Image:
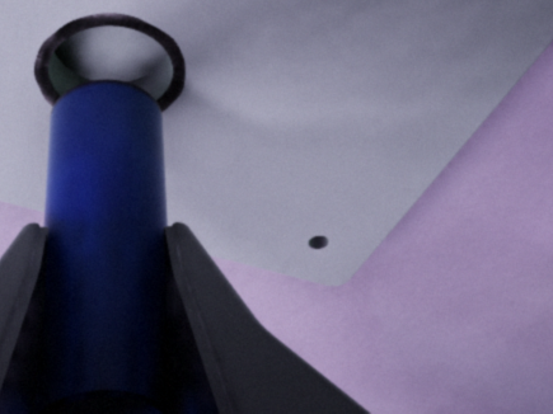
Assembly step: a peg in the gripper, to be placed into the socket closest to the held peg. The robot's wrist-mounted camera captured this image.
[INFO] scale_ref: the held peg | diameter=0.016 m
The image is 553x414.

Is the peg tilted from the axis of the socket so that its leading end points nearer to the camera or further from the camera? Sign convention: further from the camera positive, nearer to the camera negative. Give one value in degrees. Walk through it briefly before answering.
Leading end at (106, 118)
30 mm back along its center line: (105, 288)
If it were straight, that would be at (102, 289)
The difference has a component of 1.1 px nearer to the camera
At about 5.02 px/mm, that's 1.1 / 5.02 = 0.2 mm
Its tail end leans asin(0.2 / 30) = 0° that way
Final answer: 0
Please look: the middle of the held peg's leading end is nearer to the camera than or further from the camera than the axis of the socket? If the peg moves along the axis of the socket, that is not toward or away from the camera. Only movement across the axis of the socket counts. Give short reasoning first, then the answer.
Leading end at (106, 118), socket at (110, 73)
Gap along the axis ≈ 6.3 mm
Pushed straight in, it lands at (107, 88)
Its miss has a component of 14.7 px further from the camera
Scale that way ≈ 5.04 px/mm
Offset = 14.7 / 5.04 = 2.9 mm
Final answer: further
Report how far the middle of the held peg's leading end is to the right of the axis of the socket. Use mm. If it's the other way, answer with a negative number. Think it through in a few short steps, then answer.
Leading end at (106, 118), socket at (110, 73)
Gap along the axis ≈ 6.3 mm
Pushed straight in, it lands at (107, 88)
Its miss has a component of 3.1 px to the left
Scale that way ≈ 6.88 px/mm
Offset = 3.1 / 6.88 = 0.5 mm
Final answer: -0.5
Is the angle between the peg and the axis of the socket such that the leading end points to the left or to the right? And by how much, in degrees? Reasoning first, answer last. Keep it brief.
Leading end at (106, 118)
30 mm back along its center line: (105, 288)
If it were straight, that would be at (102, 289)
The difference has a component of 3.4 px to the right
At about 8.15 px/mm, that's 3.4 / 8.15 = 0.4 mm
Its tail end leans asin(0.4 / 30) = 1° that way, so its leading end points to the left
Final answer: left, 1 degree
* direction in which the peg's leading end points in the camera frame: [-0.05, -0.65, 0.76]
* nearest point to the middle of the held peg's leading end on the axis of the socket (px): (110, 103)
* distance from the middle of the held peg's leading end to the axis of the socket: 2.9 mm
